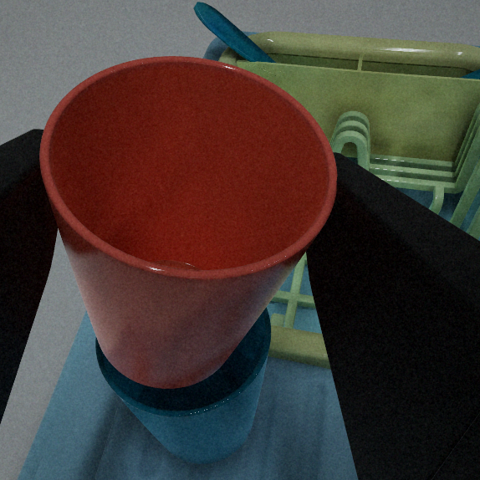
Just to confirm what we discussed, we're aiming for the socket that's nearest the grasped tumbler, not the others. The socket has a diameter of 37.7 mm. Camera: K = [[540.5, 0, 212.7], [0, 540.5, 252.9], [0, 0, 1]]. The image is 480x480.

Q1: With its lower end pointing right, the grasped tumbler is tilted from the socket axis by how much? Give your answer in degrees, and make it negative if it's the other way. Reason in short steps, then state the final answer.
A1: Lower end at (167, 321)
50 mm back along its center line: (191, 165)
If it were straight, that would be at (115, 149)
The difference has a component of 68.6 px right
At about 6.98 px/mm, that's 68.6 / 6.98 = 9.8 mm
Its top leans asin(9.8 / 50) = 11° that way, so its lower end points left
=> -11

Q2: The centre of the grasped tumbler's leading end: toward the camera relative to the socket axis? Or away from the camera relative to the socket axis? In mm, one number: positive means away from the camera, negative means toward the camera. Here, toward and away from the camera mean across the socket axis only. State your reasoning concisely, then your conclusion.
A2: Lower end at (167, 321), socket at (182, 329)
Gap along the axis ≈ 7.5 mm
Pushed straight in, it lands at (172, 337)
Its miss has a component of 4.9 px toward the camera
Scale that way ≈ 3.8 px/mm
Offset = 4.9 / 3.8 = 1.3 mm
=> -1.3

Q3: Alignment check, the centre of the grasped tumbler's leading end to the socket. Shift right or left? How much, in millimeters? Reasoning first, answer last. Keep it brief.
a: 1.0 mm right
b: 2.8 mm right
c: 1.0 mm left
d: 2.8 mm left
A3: Lower end at (167, 321), socket at (182, 329)
Gap along the axis ≈ 7.5 mm
Pushed straight in, it lands at (172, 337)
Its miss has a component of 12.0 px left
Scale that way ≈ 4.36 px/mm
Offset = 12.0 / 4.36 = 2.8 mm
=> b

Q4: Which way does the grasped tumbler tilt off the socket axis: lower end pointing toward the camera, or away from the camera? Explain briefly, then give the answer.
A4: Lower end at (167, 321)
50 mm back along its center line: (191, 165)
If it were straight, that would be at (115, 149)
The difference has a component of 27.7 px toward the camera
At about 4.76 px/mm, that's 27.7 / 4.76 = 5.8 mm
Its top leans asin(5.8 / 50) = 7° that way, so its lower end points away from the camera
=> Away
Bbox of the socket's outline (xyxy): [101, 262, 265, 410]
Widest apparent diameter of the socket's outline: 166 px
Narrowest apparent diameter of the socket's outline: 145 px
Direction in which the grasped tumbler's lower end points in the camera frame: [-0.14, 0.55, 0.82]
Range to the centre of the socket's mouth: 12.7 cm
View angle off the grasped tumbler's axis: 26 degrees
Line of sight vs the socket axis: 30 degrees
